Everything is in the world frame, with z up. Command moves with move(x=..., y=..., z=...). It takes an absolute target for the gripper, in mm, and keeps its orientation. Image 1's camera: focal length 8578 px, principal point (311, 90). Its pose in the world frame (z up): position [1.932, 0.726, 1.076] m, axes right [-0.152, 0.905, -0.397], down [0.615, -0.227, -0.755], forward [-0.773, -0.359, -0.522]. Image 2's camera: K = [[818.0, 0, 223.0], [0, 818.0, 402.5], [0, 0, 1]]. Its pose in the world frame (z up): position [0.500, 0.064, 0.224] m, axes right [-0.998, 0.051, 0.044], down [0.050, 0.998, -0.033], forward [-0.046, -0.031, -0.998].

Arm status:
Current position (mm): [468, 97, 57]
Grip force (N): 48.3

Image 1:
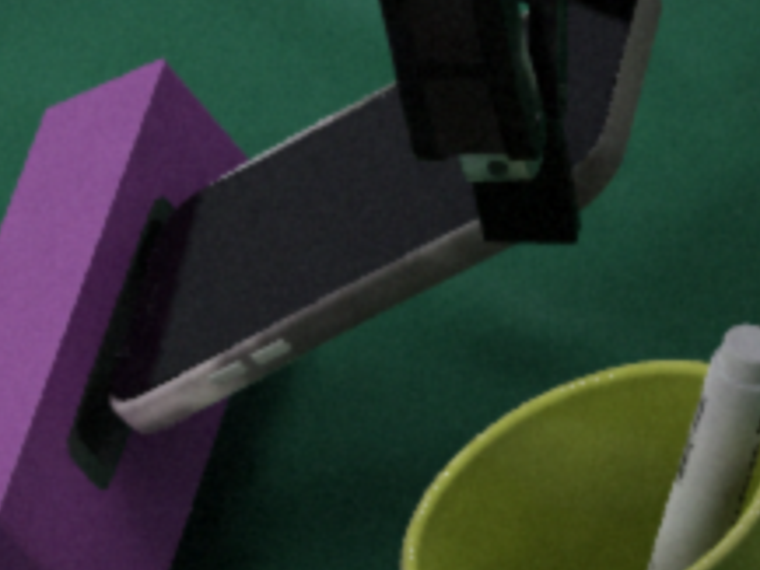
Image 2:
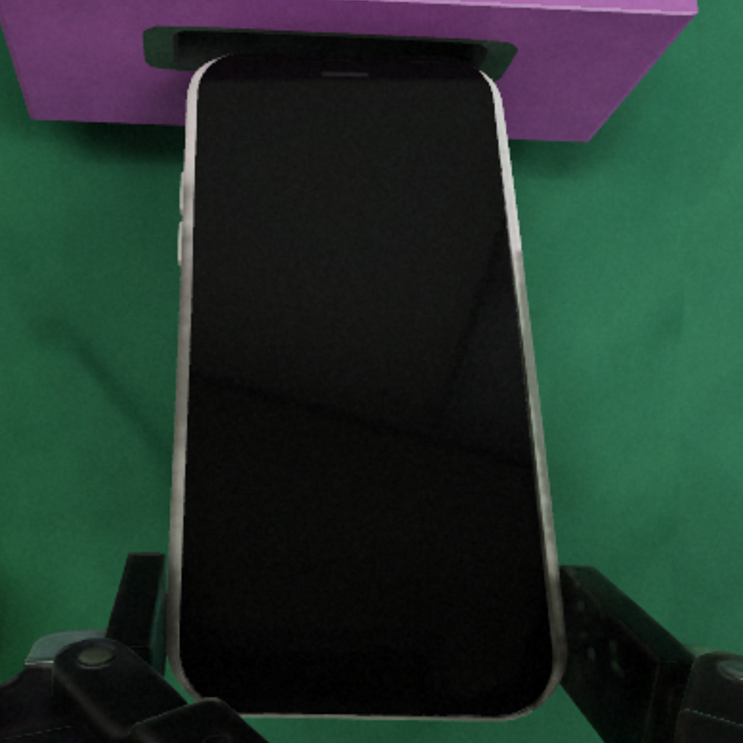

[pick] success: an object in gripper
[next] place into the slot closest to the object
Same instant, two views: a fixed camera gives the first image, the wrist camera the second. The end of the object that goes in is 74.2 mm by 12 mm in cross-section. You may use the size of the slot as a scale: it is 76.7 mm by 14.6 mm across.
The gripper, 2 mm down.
move(x=468, y=97, z=55)
